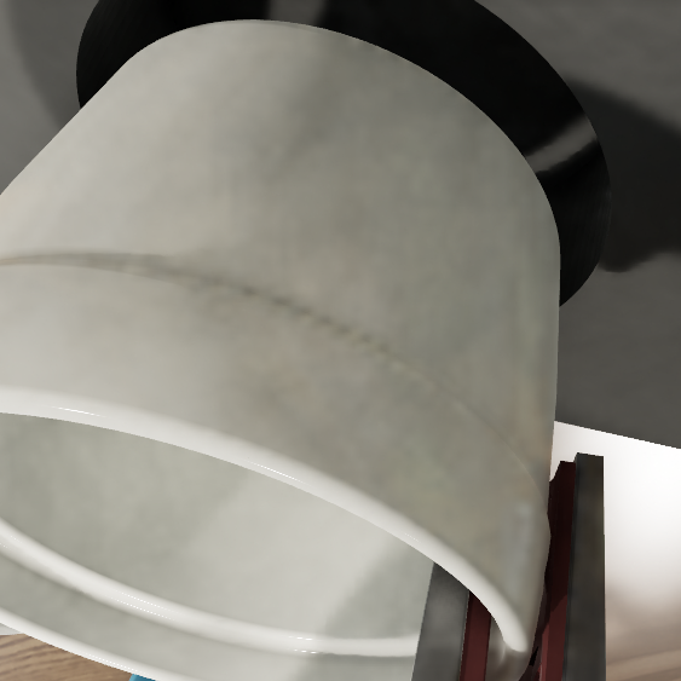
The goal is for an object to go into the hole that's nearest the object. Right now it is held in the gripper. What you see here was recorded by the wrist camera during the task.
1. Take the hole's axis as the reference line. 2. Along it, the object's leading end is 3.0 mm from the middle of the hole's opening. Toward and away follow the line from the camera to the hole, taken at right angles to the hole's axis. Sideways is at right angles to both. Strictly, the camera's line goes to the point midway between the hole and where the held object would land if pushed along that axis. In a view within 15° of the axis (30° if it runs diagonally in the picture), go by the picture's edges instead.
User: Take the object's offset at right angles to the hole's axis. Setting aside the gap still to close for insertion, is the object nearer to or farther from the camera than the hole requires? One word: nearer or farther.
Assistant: farther

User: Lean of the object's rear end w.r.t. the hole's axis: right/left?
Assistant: Left

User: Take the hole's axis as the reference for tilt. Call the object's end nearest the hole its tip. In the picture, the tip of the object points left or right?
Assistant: right

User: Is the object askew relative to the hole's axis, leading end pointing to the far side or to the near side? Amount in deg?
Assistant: 1° to the far side

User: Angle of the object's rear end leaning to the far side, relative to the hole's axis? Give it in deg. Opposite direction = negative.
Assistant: -1

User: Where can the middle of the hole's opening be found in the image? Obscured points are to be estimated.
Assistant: (350,183)

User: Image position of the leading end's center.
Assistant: (338,214)

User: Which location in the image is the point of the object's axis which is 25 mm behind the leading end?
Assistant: (289,339)

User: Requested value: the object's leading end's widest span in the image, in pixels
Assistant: 475

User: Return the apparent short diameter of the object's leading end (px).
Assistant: 301

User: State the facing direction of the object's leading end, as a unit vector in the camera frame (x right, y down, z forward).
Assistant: [0.17, -0.84, 0.51]

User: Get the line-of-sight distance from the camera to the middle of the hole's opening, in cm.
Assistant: 16.6 cm

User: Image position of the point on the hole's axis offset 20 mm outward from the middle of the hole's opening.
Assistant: (315,284)

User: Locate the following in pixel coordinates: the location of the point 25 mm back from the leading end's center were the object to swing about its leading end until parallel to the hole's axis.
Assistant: (294,342)

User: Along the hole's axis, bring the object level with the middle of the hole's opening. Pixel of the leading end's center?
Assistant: (342,200)

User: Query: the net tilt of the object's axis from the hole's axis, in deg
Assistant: 2
